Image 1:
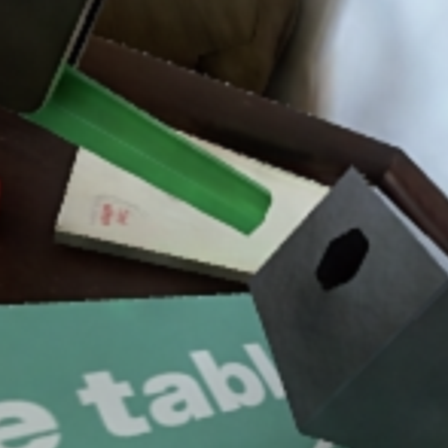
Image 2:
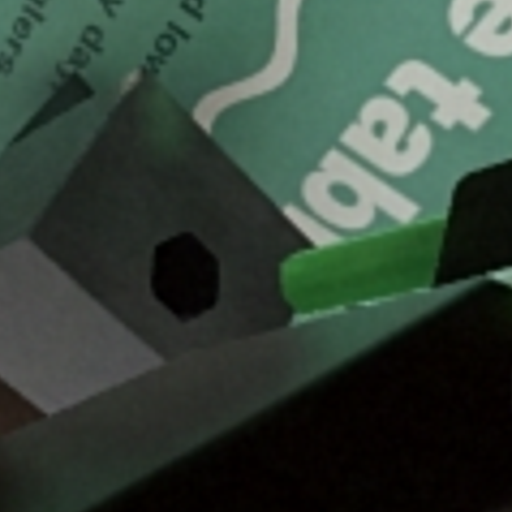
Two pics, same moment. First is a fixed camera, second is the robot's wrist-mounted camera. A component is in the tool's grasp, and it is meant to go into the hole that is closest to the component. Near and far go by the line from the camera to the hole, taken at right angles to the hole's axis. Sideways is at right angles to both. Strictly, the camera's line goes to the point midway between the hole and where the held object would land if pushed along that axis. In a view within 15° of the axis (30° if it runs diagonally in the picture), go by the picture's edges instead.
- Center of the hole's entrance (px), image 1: (341,258)
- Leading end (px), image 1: (259,213)
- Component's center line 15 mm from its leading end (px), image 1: (168,161)
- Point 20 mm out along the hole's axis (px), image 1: (243,188)
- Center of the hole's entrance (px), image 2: (186,276)
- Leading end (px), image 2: (299,284)
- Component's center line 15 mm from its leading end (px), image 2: (390,262)
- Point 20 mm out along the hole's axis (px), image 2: (280,249)
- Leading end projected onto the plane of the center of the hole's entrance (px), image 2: (246,297)
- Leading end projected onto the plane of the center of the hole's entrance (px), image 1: (308,247)
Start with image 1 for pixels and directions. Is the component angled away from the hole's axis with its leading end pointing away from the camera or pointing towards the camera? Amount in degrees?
7.6 degrees towards
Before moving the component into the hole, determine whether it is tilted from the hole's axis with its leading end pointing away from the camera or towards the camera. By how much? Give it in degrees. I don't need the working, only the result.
7.6 degrees towards
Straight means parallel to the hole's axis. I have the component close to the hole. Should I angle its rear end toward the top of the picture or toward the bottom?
Top
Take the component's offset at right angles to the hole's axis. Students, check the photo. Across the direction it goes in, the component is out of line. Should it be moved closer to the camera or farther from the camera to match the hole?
Closer
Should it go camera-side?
Yes.
